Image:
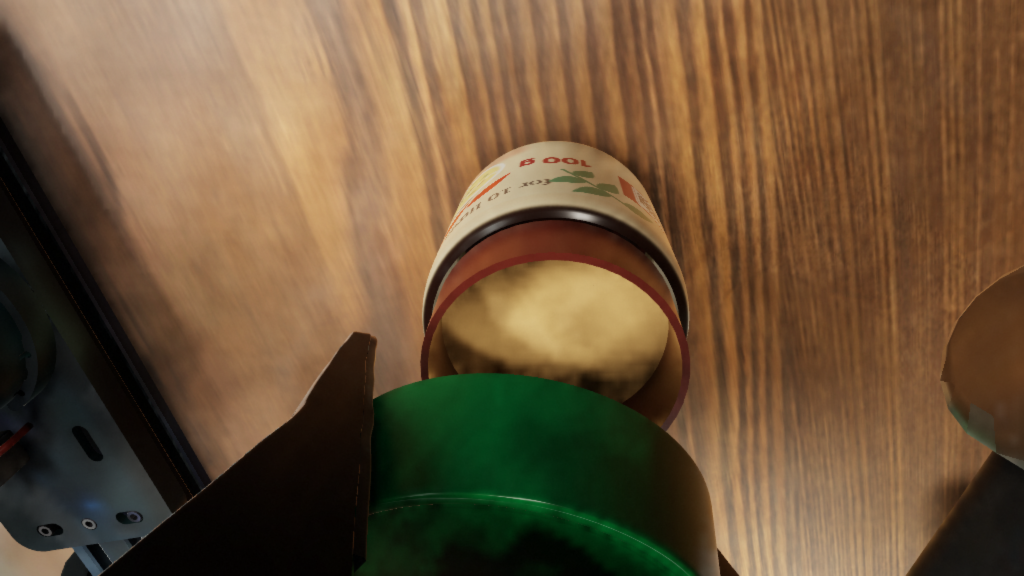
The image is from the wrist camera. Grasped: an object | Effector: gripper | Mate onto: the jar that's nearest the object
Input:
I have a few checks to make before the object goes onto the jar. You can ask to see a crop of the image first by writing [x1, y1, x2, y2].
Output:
[250, 6, 820, 576]
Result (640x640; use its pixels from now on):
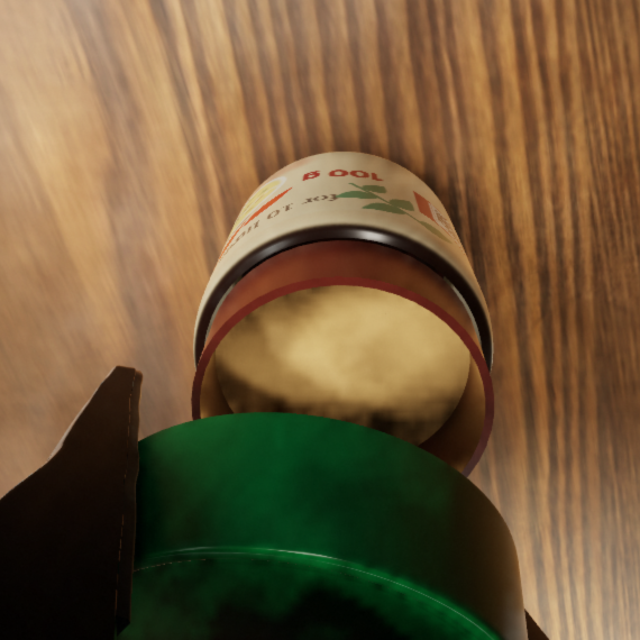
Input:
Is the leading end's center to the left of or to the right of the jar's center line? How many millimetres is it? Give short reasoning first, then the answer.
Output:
Leading end at [293, 570], jar at [340, 415]
Gap along the axis ≈ 36.4 mm
Pushed straight on, it lands at [305, 433]
Its miss has a component of 34.8 px left
Scale that way ≈ 5.08 px/mm
Offset = 34.8 / 5.08 = 6.9 mm
=> left, 6.9 mm
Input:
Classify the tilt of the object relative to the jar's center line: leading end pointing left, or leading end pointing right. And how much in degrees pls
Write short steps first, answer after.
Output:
Leading end at [293, 570]
10 mm back along its center line: [285, 630]
If it were straight, that would be at [288, 623]
The difference has a component of 3.3 px left
At about 6.99 px/mm, that's 3.3 / 6.99 = 0.5 mm
Its tail end leans asin(0.5 / 10) = 3° that way, so its leading end points right
=> right, 3°
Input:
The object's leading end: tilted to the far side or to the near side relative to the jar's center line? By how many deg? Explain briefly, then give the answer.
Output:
Leading end at [293, 570]
10 mm back along its center line: [285, 630]
If it were straight, that would be at [288, 623]
The difference has a component of 8.7 px to the far side
At about 4.96 px/mm, that's 8.7 / 4.96 = 1.8 mm
Its tail end leans asin(1.8 / 10) = 10° that way, so its leading end points to the near side
=> near side, 10°
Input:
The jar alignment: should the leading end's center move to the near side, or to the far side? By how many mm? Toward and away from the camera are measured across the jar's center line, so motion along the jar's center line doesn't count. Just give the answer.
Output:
near side, 4.7 mm
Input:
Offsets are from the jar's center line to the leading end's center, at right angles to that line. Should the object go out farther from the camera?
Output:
No
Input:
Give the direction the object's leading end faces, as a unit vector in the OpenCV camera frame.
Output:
[0.11, -0.59, 0.80]
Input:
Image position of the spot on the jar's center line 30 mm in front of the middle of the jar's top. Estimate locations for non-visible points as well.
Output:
[339, 521]
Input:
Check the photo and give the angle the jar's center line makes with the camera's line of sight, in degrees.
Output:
34°
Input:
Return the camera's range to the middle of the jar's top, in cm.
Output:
14.6 cm
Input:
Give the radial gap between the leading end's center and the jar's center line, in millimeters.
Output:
8.3 mm
